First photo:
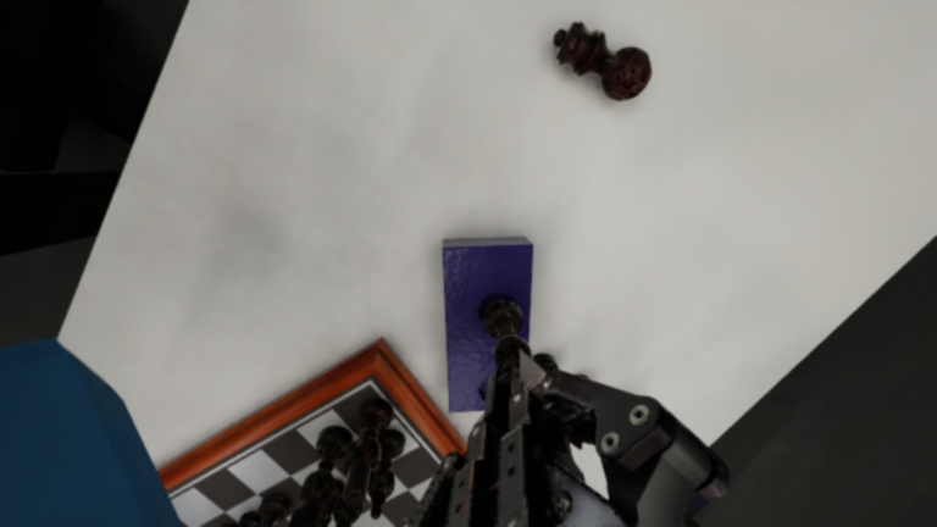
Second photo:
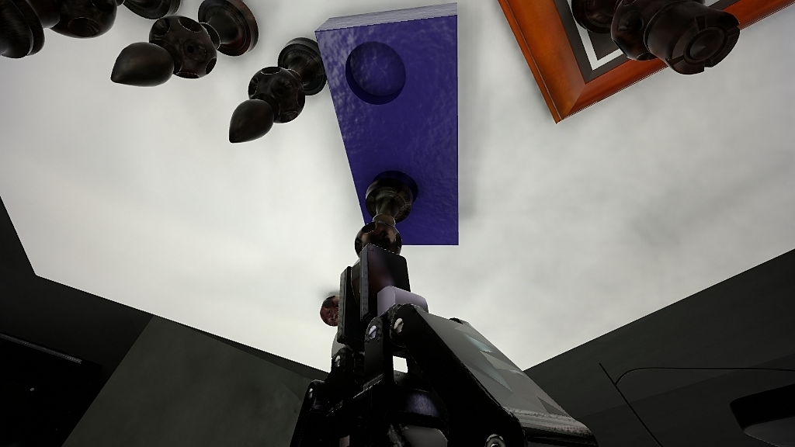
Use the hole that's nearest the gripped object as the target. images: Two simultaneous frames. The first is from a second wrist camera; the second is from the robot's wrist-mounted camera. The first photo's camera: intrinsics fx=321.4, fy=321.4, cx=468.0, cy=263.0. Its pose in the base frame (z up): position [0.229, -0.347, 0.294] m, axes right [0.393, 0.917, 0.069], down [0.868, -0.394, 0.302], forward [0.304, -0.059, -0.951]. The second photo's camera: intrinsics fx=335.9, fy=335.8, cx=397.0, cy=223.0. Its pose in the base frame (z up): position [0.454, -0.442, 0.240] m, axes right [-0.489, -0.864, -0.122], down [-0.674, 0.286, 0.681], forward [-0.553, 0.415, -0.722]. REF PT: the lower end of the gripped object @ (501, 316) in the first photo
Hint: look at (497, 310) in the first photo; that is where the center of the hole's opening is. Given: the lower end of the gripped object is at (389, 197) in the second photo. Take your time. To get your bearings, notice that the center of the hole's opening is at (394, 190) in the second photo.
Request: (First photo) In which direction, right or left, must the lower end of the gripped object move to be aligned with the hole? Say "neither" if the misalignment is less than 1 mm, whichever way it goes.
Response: Left
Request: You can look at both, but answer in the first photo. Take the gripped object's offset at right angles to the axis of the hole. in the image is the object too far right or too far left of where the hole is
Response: too far right
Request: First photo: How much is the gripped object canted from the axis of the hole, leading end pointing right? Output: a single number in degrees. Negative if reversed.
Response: 3
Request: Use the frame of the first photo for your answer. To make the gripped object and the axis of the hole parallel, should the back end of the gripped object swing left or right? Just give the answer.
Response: Right
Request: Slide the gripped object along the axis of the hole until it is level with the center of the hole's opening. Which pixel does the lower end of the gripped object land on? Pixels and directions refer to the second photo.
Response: (391, 189)
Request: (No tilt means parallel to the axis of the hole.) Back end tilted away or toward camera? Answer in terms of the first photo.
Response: away
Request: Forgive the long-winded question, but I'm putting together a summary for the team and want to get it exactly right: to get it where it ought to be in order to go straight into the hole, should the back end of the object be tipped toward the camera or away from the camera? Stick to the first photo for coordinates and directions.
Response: Toward
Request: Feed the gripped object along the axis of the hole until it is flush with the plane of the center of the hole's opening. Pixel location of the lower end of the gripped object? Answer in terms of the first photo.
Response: (500, 311)
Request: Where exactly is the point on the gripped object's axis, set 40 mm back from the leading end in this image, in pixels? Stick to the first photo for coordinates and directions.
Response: (509, 348)
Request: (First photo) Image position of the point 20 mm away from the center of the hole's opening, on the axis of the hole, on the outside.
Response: (502, 323)
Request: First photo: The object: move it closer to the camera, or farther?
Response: Closer
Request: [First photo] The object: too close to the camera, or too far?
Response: Too far
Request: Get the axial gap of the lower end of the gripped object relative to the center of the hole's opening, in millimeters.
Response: 8.1 mm
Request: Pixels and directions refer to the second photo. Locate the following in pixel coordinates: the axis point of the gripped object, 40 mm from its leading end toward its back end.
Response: (381, 238)
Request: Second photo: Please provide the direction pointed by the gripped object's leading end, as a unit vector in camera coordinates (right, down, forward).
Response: [0.09, -0.62, 0.78]
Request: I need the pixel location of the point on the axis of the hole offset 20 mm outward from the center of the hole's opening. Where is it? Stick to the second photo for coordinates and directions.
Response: (390, 210)
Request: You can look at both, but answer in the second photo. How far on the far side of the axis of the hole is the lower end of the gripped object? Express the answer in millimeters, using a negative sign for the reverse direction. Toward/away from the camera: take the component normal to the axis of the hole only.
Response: -0.1
